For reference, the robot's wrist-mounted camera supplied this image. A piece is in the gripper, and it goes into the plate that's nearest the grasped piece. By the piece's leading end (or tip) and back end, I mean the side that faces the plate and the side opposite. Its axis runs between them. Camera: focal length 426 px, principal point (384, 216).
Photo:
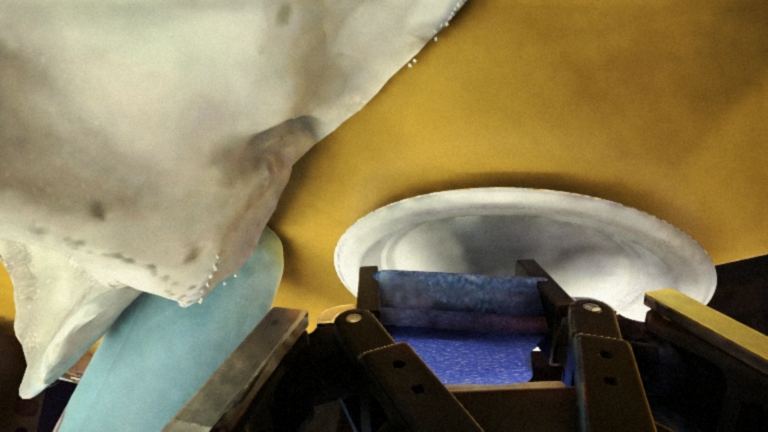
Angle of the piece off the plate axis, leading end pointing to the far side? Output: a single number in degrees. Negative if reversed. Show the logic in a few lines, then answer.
Leading end at (455, 317)
20 mm back along its center line: (456, 363)
If it were straight, that would be at (451, 362)
The difference has a component of 0.8 px to the far side
At about 0.64 px/mm, that's 0.8 / 0.64 = 1.2 mm
Its back end leans asin(1.2 / 20) = 3° that way, so its leading end points to the near side
Answer: -3

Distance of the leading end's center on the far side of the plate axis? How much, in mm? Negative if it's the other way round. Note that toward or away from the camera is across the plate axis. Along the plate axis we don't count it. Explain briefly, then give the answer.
Leading end at (455, 317), plate at (503, 297)
Gap along the axis ≈ 20.5 mm
Pushed straight in, it lands at (459, 276)
Its miss has a component of 17.1 px to the near side
Scale that way ≈ 0.85 px/mm
Offset = 17.1 / 0.85 = 20.1 mm
Answer: -20.1

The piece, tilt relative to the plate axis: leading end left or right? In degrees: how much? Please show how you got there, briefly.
Leading end at (455, 317)
20 mm back along its center line: (456, 363)
If it were straight, that would be at (451, 362)
The difference has a component of 4.6 px right
At about 2.38 px/mm, that's 4.6 / 2.38 = 1.9 mm
Its back end leans asin(1.9 / 20) = 5° that way, so its leading end points left
Answer: 5° left
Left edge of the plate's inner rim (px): (362, 283)
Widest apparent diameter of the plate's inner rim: 318 px
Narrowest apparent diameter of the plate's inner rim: 127 px
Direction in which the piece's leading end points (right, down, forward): [0.07, -0.86, 0.50]
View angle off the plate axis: 67°
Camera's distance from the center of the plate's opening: 22.7 cm
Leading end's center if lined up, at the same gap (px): (501, 337)
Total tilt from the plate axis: 7°
